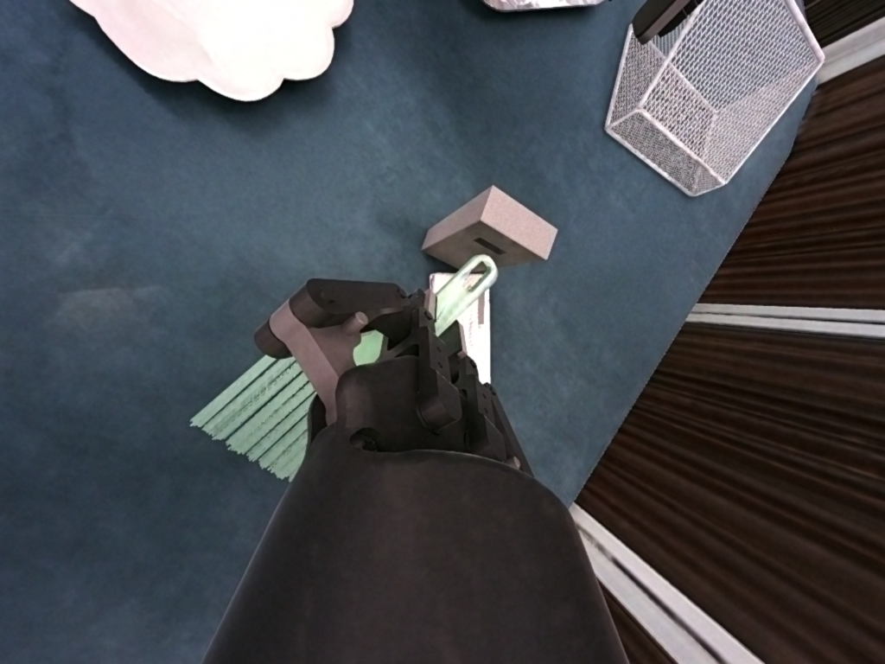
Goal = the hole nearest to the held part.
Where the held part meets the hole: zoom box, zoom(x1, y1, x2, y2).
zoom(400, 200, 540, 340)
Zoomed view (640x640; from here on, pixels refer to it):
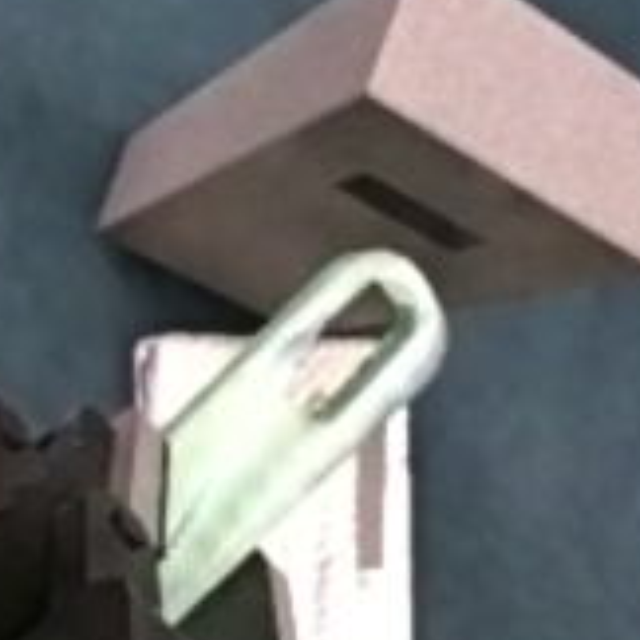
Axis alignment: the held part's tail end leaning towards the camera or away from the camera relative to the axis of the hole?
Towards
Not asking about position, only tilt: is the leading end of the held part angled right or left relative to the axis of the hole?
Right
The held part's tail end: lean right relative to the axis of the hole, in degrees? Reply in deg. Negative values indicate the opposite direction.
-26
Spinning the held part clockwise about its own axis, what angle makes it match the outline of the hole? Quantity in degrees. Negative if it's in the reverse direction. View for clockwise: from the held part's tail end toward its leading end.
0
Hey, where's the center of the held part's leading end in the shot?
[417, 284]
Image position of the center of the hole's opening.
[411, 214]
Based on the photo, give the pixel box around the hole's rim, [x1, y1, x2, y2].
[332, 171, 490, 252]
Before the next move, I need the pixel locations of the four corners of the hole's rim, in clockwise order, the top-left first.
[332, 185], [365, 171], [490, 242], [452, 252]
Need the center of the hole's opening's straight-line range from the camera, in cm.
19.3 cm
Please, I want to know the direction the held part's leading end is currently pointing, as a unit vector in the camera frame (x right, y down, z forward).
[0.72, -0.69, 0.05]
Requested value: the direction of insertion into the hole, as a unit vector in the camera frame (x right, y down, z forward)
[0.34, -0.94, 0.02]
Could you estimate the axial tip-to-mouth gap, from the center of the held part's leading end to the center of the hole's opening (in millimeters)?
9.4 mm
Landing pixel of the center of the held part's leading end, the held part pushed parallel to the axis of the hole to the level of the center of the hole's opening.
[439, 225]
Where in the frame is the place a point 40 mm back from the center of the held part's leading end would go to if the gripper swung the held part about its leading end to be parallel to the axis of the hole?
[325, 537]
